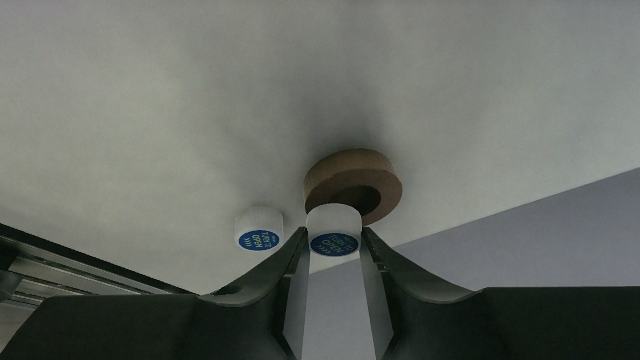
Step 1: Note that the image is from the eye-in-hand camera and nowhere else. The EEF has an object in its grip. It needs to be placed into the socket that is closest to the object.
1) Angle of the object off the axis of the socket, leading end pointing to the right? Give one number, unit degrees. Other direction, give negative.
8
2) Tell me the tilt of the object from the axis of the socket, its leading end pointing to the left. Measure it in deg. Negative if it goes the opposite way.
-8
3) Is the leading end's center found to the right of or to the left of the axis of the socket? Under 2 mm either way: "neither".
Left
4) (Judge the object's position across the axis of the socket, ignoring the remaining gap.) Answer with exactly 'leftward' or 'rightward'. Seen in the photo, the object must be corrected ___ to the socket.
rightward
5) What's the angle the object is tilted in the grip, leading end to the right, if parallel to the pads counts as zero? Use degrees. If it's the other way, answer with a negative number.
1
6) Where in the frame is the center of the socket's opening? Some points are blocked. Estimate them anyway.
(354, 203)
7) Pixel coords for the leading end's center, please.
(333, 219)
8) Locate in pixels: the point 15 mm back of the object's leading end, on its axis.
(334, 243)
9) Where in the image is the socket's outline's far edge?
(356, 218)
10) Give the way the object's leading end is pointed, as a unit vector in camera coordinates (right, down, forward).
[0.02, -0.74, 0.67]
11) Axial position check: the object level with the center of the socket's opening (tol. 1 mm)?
No
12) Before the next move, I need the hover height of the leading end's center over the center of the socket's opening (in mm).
6.7 mm
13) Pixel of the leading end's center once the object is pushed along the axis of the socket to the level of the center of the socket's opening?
(331, 209)
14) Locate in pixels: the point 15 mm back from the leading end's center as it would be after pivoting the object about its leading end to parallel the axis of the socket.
(338, 243)
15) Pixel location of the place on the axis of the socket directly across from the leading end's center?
(356, 213)
